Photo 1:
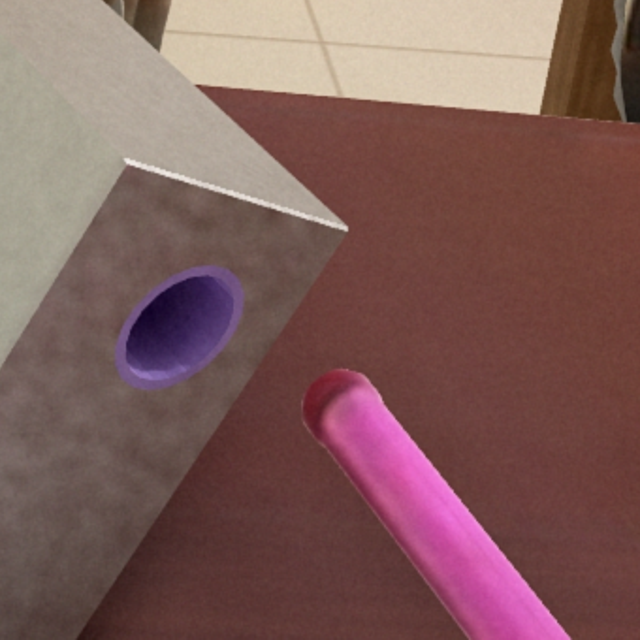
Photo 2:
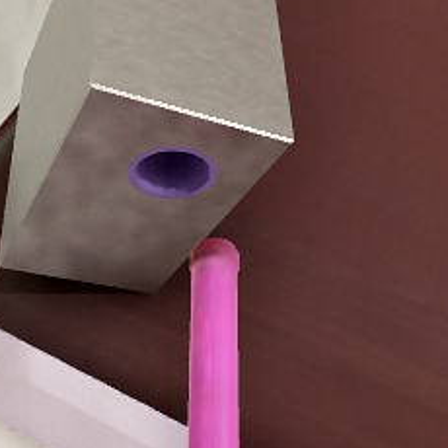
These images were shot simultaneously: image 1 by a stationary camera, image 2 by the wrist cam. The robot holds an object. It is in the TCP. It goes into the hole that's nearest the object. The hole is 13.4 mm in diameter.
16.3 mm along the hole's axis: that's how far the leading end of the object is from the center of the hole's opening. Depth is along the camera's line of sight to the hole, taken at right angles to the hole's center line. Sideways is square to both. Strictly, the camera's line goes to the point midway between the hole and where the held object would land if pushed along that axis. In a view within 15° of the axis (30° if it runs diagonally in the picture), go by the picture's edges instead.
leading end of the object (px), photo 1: (327, 390)
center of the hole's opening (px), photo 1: (180, 328)
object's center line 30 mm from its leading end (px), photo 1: (503, 618)
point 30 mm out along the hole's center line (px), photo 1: (352, 516)
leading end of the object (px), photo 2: (214, 245)
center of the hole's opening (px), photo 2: (172, 174)
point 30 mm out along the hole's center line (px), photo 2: (175, 333)
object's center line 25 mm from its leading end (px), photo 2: (213, 402)
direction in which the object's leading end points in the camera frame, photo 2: [0.00, -0.87, 0.49]
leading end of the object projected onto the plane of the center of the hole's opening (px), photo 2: (210, 164)
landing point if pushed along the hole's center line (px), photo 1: (236, 296)
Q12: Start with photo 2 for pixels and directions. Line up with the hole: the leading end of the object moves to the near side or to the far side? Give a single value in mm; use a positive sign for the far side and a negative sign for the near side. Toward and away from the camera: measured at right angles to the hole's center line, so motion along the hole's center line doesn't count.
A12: +2.5
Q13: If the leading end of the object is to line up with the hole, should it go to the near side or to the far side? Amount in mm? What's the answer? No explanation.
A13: far side, 2.5 mm
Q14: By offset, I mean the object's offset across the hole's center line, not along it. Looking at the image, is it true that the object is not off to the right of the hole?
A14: No
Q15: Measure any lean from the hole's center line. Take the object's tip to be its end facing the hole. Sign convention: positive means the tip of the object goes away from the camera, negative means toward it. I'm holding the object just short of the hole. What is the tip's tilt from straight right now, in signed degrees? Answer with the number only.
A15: -5
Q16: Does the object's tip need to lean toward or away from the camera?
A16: It needs to lean away from the camera.
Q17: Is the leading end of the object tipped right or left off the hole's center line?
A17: right
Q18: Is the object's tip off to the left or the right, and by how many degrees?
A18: The right, 3°
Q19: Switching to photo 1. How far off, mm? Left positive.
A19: -6.6 mm
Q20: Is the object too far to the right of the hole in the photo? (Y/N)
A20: Y
